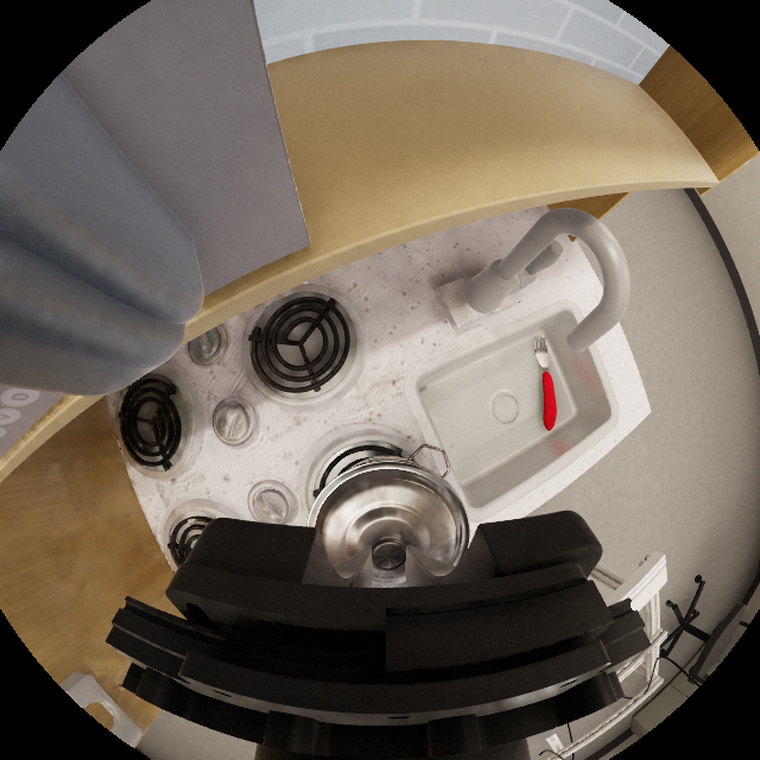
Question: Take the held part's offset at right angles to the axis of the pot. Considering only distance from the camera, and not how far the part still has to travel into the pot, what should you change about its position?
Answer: Move it farther from the camera
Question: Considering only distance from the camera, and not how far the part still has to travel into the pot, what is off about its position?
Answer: It is too close to the camera
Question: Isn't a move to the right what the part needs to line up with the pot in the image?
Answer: Yes
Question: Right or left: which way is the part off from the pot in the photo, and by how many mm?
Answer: Left, 2.7 mm
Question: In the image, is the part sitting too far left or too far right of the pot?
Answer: Left
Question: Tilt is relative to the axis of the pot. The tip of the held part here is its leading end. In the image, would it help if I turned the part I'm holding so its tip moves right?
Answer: No
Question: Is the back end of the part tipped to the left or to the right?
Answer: left
